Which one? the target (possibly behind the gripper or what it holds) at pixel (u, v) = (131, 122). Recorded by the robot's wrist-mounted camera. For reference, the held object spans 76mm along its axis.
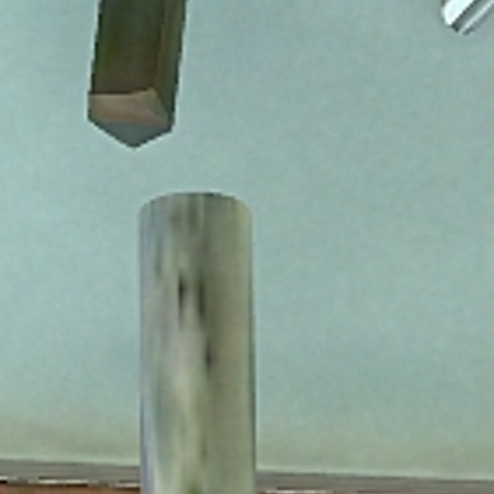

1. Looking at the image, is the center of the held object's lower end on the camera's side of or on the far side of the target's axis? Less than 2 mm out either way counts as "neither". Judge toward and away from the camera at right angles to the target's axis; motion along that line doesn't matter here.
Far side
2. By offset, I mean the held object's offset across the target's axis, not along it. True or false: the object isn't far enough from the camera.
False
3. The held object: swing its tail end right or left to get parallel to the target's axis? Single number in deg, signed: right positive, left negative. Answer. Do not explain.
-5
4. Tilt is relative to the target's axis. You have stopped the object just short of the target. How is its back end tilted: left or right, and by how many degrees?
Right, 5°
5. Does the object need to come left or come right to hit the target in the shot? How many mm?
Left, 7.1 mm
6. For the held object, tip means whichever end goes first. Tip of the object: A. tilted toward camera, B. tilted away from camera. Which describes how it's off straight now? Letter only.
A
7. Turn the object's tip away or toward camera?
away
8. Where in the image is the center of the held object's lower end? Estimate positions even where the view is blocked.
(195,217)
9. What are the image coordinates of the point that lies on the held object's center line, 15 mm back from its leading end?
(197,353)
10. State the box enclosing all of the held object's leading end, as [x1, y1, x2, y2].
[137, 191, 252, 240]
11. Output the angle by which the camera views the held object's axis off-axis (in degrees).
66
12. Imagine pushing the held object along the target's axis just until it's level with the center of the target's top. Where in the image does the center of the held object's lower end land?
(195,207)
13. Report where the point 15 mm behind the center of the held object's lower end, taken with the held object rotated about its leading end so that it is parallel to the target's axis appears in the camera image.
(186,347)
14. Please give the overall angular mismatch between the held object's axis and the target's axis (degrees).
8
